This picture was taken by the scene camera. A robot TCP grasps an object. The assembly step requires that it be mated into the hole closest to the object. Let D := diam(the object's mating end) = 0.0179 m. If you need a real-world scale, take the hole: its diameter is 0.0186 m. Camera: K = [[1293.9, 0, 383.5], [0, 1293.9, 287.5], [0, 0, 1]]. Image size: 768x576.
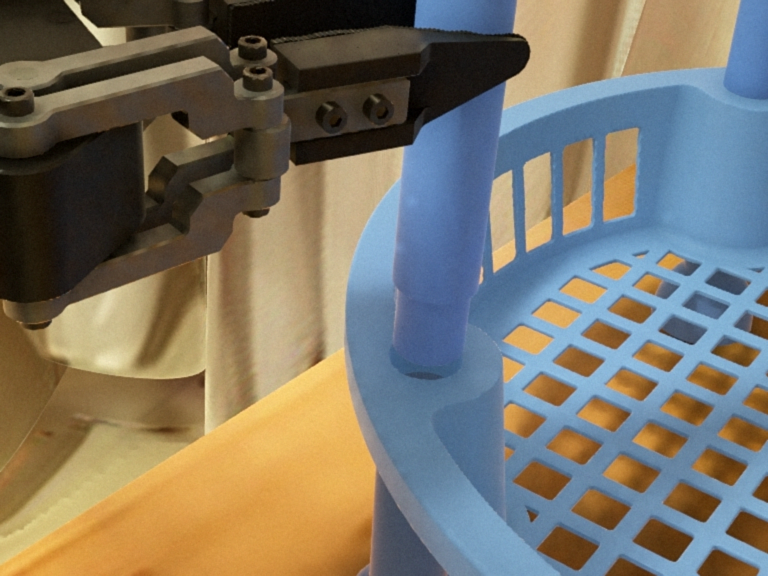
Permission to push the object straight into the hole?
Yes. It's lined up and straight, so push it straight in.
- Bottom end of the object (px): (428, 347)
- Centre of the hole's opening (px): (426, 356)
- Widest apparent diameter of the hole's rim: 74 px
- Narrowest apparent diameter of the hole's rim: 44 px
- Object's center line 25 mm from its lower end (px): (437, 263)
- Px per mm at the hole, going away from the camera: 2.4
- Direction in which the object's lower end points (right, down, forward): [-0.07, 0.83, 0.55]
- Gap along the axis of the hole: 3 mm
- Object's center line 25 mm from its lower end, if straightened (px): (435, 263)
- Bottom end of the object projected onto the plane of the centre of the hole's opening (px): (427, 357)
